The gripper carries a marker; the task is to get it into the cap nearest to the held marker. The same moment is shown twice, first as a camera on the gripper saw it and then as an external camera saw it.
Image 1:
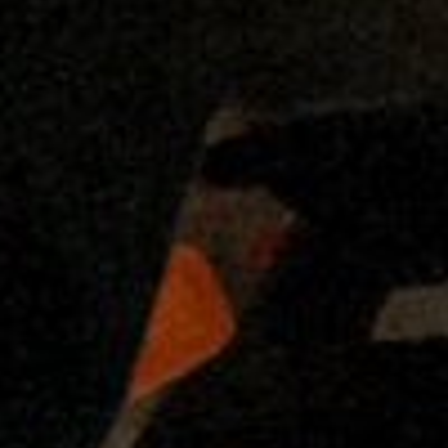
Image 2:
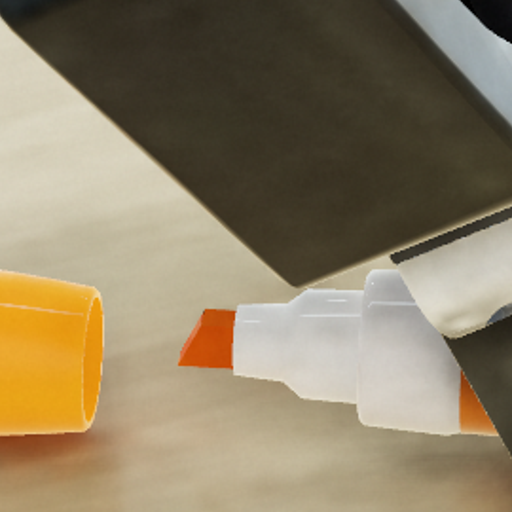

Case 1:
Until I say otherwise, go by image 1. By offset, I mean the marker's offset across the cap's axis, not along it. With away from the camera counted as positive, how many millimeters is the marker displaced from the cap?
-2.1 mm

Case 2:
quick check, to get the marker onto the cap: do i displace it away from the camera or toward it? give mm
away from the camera, 2.1 mm

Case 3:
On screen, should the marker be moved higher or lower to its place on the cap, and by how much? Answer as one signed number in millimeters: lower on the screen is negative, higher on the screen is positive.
-1.6 mm

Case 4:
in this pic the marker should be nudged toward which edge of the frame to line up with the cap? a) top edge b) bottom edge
b

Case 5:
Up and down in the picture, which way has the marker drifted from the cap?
Up
